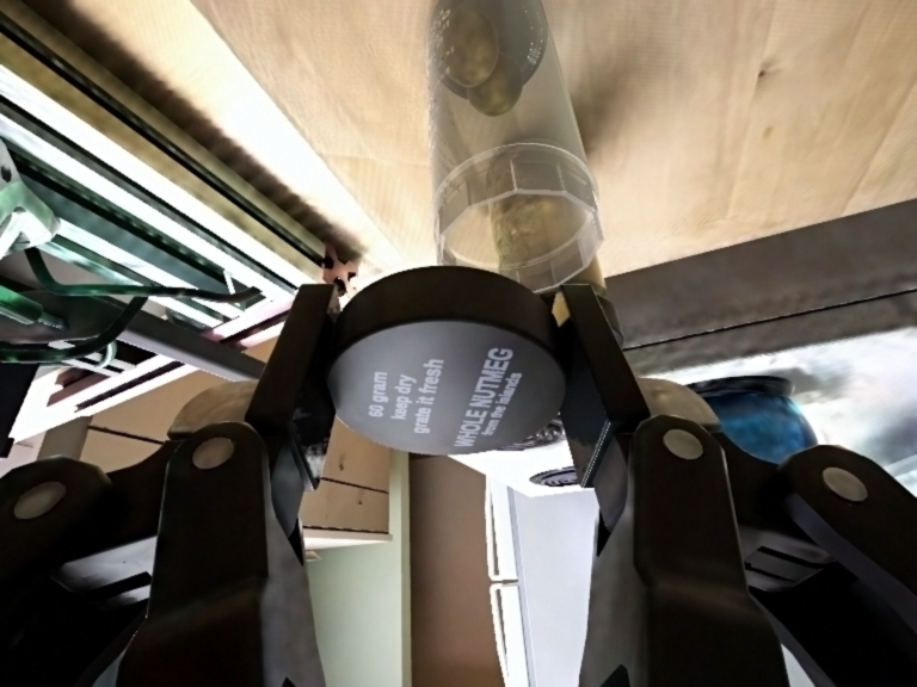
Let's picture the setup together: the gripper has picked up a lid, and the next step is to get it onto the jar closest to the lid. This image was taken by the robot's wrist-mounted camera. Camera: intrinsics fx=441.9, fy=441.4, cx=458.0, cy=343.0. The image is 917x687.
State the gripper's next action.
Swing the lid's back end 13 deg away from the viewer, pivoting on its leading end. Move the lid 20 mm to the right and 7 mm away from the viewer. Then push it straight on.

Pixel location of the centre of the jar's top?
x=519, y=252

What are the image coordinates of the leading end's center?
x=447, y=351

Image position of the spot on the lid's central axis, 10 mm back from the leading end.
x=447, y=388

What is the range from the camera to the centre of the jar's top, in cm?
12.2 cm

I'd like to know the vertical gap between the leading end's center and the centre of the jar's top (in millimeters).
31

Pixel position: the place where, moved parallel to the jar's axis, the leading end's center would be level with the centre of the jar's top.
x=441, y=245

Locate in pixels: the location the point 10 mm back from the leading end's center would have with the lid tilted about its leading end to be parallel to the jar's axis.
x=450, y=393

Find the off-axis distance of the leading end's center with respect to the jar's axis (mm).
21
